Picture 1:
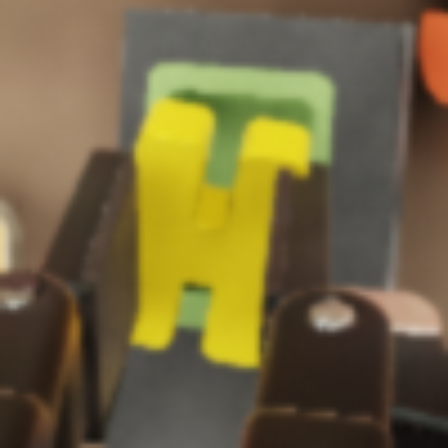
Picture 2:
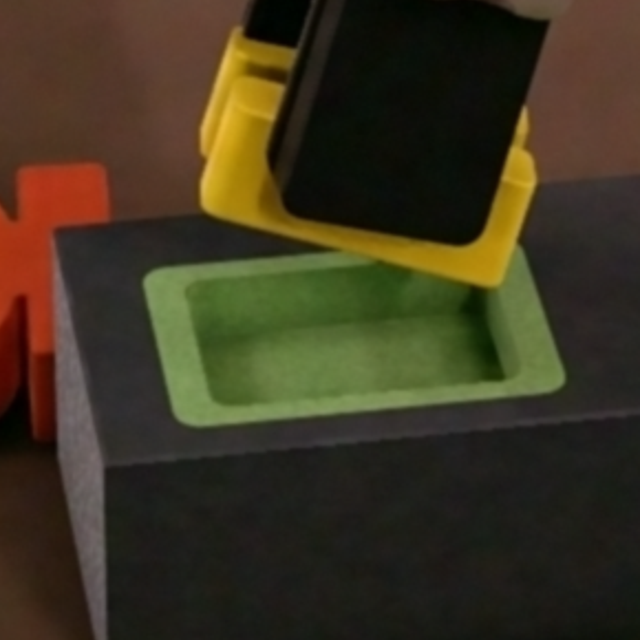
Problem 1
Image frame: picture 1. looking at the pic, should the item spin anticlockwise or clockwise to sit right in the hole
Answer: anticlockwise

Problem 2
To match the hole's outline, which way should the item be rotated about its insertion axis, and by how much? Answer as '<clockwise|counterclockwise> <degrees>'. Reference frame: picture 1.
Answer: counterclockwise 9

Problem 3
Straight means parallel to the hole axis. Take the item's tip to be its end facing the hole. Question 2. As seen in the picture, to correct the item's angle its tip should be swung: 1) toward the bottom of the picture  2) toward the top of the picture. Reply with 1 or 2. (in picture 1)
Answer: 1

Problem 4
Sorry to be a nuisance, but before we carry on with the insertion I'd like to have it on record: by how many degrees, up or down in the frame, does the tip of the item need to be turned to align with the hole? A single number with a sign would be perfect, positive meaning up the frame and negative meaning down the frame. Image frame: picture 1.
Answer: -18°

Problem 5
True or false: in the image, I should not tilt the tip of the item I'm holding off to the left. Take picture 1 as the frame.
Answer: True
